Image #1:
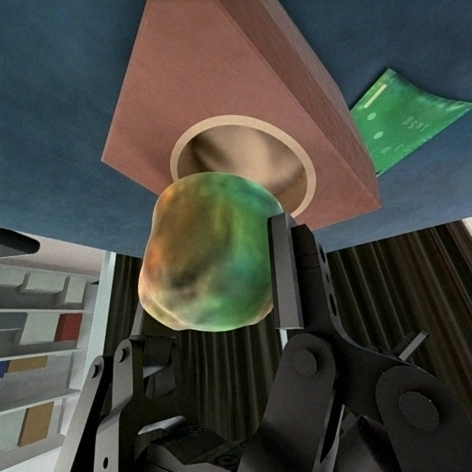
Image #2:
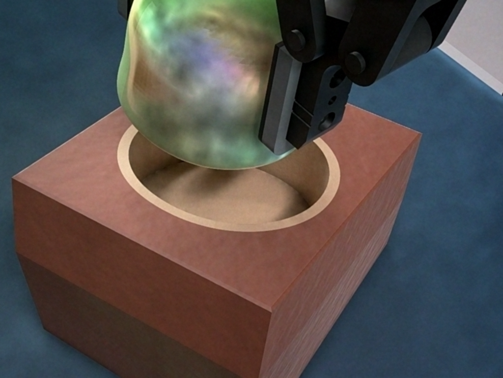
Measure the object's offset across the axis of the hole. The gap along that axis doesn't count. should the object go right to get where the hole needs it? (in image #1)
yes

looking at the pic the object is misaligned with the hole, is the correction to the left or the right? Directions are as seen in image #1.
to the right

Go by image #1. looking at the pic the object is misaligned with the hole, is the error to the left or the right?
to the left

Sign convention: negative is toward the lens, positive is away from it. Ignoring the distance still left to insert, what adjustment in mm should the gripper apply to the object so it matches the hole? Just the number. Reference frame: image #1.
-7

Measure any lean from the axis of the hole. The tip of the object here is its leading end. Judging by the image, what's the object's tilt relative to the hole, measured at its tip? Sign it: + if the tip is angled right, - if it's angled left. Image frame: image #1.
-8°

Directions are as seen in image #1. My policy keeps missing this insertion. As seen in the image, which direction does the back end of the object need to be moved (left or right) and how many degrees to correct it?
Left, 8 degrees

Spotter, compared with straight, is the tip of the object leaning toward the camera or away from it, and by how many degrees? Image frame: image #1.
Away from the camera, 4°
